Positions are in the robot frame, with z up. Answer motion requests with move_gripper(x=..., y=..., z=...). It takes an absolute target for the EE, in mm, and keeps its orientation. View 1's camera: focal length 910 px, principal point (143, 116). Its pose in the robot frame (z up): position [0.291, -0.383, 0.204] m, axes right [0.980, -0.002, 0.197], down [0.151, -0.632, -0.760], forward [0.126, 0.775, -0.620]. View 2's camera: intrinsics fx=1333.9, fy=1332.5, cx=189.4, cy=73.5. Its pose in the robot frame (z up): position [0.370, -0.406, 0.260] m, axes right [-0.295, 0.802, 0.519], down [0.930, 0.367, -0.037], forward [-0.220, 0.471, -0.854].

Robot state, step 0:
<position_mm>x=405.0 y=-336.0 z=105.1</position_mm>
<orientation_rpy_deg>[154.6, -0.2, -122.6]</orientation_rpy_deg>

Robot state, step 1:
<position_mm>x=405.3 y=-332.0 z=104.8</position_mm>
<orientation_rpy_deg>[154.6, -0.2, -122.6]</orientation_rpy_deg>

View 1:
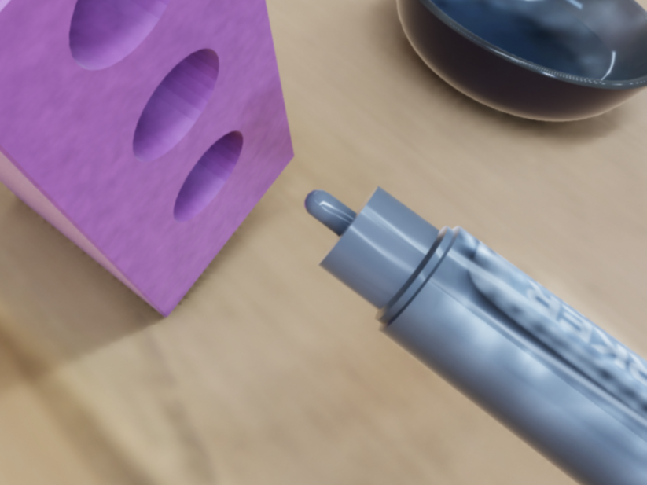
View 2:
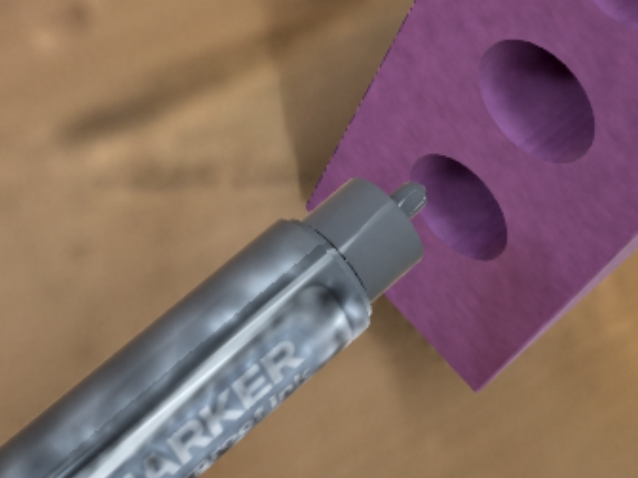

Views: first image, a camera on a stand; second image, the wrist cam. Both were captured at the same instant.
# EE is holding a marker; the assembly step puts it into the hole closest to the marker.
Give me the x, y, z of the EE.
x=405.3 y=-332.0 z=104.8

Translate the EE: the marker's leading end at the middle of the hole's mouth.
move_gripper(x=386.0, y=-315.4, z=104.6)

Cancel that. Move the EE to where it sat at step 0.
move_gripper(x=405.0, y=-336.0, z=105.1)
